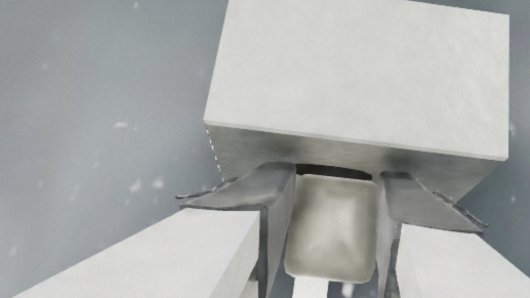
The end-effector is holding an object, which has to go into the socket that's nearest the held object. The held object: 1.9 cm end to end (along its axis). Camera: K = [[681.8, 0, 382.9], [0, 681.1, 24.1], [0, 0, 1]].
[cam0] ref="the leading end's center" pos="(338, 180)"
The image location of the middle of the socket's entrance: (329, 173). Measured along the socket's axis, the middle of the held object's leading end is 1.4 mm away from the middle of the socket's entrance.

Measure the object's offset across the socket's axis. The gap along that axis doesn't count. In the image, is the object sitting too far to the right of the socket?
Yes
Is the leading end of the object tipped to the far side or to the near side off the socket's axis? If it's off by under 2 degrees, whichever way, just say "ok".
far side
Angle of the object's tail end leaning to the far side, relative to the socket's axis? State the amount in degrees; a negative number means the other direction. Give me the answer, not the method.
-6
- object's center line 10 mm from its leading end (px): (333, 229)
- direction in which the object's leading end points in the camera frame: [0.06, -0.84, 0.54]
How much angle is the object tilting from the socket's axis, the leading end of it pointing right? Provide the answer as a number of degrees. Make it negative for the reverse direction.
-1
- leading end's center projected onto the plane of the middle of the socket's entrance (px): (338, 174)
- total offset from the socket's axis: 2 mm
